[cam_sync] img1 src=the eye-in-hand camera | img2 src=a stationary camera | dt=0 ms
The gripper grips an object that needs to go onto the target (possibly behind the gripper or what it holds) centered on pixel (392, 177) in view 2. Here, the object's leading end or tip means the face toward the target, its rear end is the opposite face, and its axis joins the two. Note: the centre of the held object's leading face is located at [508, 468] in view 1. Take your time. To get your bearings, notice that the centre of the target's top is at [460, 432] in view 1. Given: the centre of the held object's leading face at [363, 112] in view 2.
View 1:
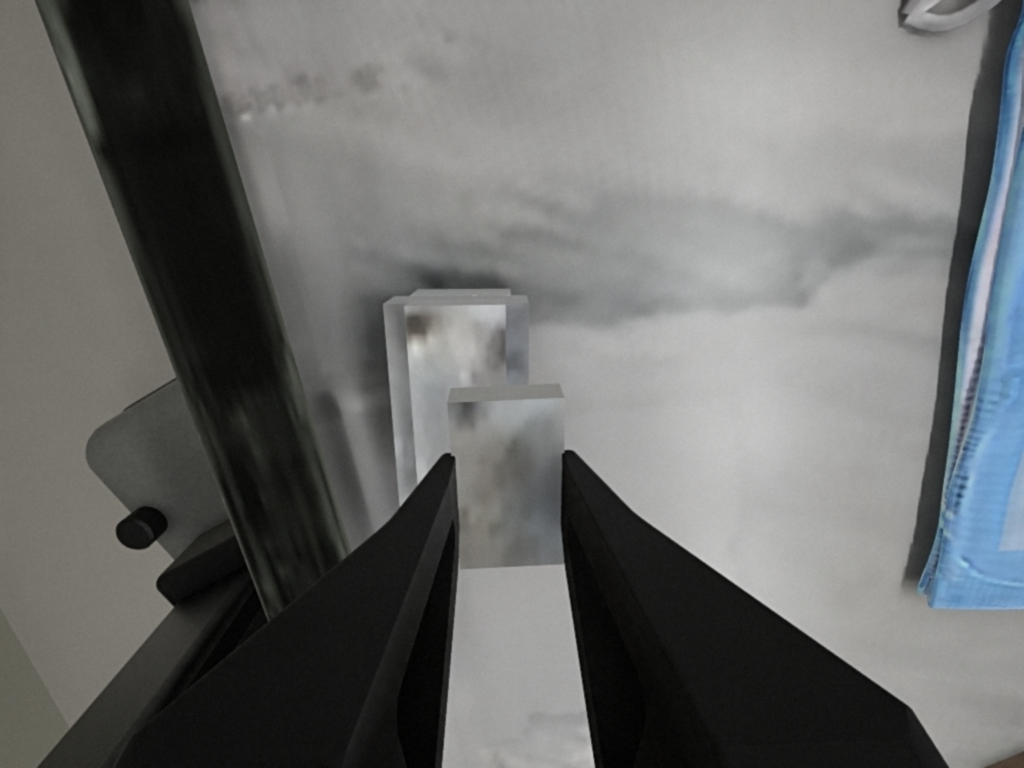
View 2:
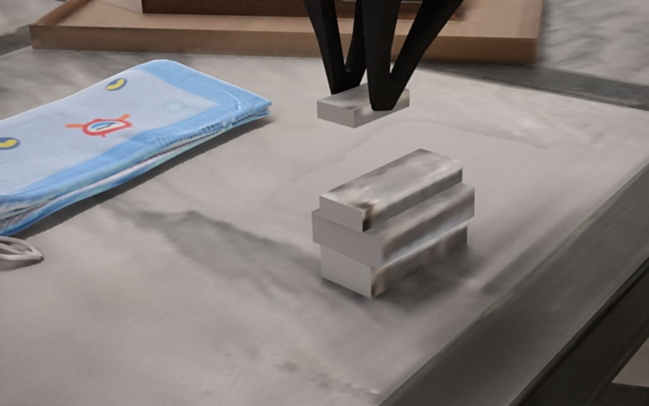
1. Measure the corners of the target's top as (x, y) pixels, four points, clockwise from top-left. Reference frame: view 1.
[403, 305], [506, 304], [509, 541], [421, 543]
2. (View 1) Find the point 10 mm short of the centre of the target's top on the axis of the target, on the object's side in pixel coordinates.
[457, 446]
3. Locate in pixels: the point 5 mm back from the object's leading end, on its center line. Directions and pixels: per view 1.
[508, 479]
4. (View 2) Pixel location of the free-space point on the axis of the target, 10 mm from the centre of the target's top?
[392, 160]
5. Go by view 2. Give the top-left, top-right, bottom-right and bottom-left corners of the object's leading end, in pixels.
[317, 118], [372, 96], [409, 106], [354, 128]
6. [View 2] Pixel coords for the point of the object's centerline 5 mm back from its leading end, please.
[363, 102]
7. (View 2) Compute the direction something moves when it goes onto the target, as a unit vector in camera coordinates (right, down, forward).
[0.04, 0.90, 0.43]
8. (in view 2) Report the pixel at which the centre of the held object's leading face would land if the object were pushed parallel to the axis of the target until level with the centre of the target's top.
[365, 173]
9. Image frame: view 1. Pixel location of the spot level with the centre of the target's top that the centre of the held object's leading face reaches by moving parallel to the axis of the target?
[507, 416]
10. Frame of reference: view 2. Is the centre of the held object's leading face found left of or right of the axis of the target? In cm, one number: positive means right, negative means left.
-1.42
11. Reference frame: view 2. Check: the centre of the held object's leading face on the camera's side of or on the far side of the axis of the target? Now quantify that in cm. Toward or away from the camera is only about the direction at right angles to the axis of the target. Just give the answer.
far side, 0.58 cm
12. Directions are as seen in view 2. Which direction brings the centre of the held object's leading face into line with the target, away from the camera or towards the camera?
towards
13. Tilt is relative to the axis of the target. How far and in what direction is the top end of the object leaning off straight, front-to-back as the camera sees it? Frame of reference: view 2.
2° away from the camera
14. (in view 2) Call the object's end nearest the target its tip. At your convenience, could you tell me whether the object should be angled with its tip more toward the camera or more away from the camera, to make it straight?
Away
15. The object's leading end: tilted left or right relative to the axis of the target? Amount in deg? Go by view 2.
left, 1°
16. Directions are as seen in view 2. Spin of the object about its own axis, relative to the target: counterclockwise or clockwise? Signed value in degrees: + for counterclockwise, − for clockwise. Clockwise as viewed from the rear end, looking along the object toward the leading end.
1
